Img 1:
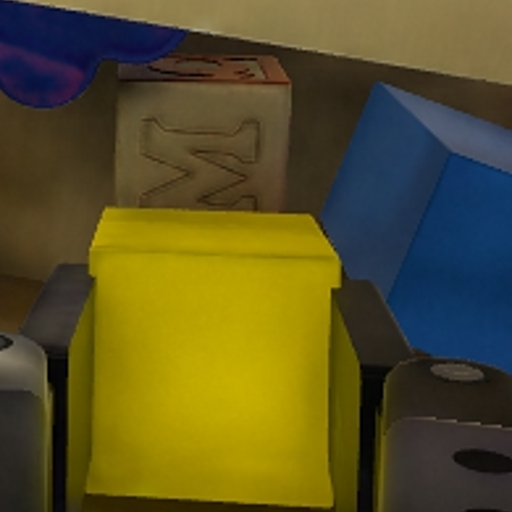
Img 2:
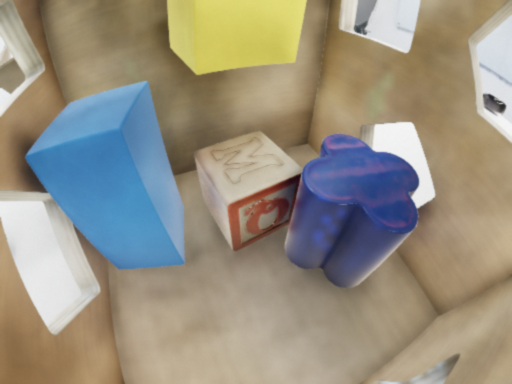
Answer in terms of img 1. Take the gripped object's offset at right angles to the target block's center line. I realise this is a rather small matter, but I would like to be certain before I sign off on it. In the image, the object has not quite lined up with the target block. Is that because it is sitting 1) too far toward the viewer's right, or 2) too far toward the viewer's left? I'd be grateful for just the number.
2
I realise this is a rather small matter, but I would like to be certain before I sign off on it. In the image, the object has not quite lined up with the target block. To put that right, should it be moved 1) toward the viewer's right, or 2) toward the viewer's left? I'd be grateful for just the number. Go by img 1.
1
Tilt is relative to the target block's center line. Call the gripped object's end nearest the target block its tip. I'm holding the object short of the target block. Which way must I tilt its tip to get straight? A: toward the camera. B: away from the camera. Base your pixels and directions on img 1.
A
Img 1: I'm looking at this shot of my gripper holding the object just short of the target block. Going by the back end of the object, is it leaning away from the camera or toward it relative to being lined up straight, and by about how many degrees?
Toward the camera, 6.4°
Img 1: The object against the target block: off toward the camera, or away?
away
